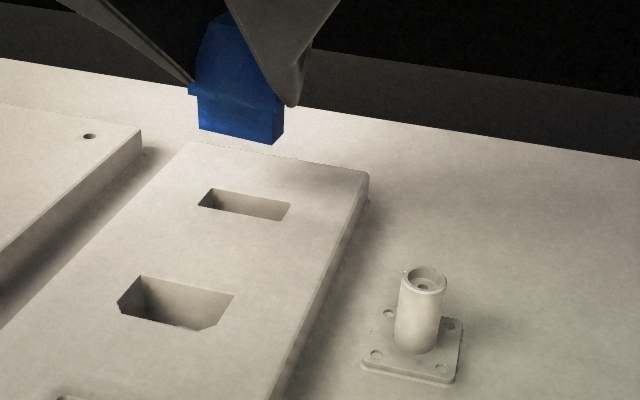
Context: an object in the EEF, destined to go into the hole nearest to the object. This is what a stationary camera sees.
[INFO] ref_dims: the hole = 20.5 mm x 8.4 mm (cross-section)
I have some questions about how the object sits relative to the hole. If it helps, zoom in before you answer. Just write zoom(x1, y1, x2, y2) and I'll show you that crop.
zoom(110, 0, 450, 340)
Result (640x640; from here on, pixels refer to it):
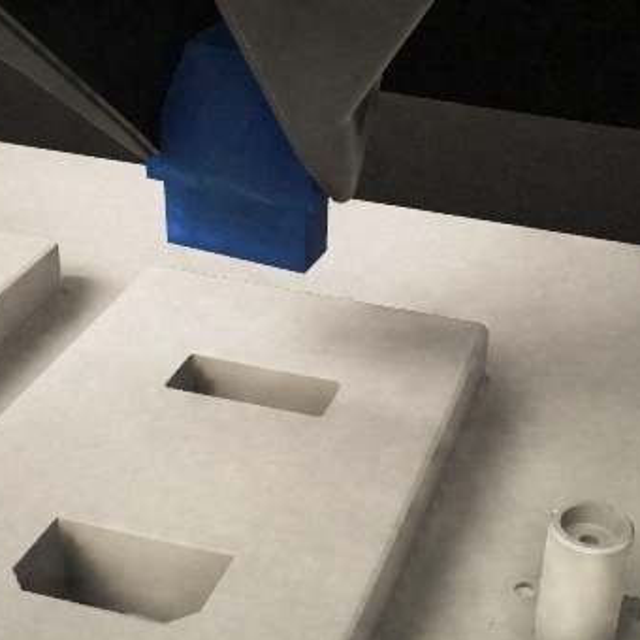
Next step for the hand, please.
Tilt the object's top 2° to the far side, pivoting on its lower end. Turn it 5° counterclockwise, as seen from its top. Shift the object 1.6 mm to the near side. Then slide it straight in.
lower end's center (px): (247, 246)
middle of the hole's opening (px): (254, 383)
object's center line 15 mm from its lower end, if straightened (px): (245, 125)
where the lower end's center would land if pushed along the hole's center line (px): (248, 376)
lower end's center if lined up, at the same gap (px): (252, 252)
